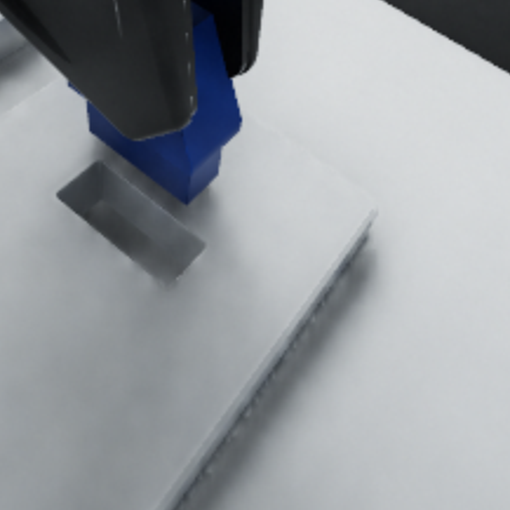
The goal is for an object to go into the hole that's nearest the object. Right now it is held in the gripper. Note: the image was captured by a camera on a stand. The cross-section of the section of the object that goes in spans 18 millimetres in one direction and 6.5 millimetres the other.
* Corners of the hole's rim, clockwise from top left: [53, 194], [99, 158], [208, 244], [167, 289]
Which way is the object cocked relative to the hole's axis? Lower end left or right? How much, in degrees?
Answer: Right, 1.0°
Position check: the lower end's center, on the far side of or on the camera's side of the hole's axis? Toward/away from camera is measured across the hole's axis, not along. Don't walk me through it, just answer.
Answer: Far side
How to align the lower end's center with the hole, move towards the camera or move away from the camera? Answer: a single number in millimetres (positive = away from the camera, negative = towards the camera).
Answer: -9.3
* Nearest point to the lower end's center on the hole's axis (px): [130, 213]
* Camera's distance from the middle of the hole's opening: 8.4 cm
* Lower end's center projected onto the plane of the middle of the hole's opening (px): [153, 159]
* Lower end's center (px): [153, 152]
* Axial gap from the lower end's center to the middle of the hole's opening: 1.6 mm
